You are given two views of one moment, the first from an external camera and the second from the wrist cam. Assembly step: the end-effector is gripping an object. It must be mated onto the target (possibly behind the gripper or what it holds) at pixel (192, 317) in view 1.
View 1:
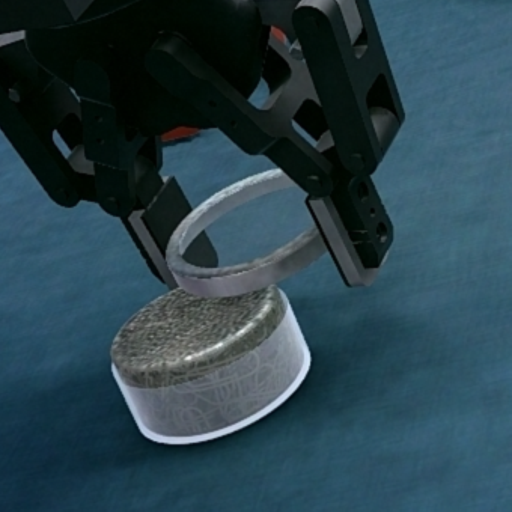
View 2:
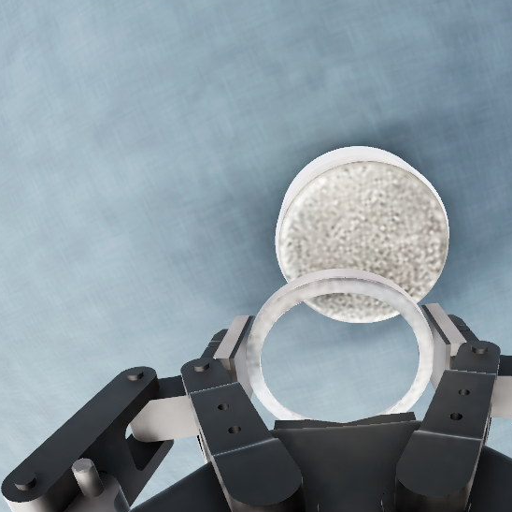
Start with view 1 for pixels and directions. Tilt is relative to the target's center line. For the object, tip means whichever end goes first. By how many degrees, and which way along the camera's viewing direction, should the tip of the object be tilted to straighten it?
4° toward the camera
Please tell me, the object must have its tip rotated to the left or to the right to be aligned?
To the left.
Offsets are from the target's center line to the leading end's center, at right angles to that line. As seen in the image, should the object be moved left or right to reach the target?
Left
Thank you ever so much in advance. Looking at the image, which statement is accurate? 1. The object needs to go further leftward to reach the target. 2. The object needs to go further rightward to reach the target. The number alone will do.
1
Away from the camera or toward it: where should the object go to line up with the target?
Toward it
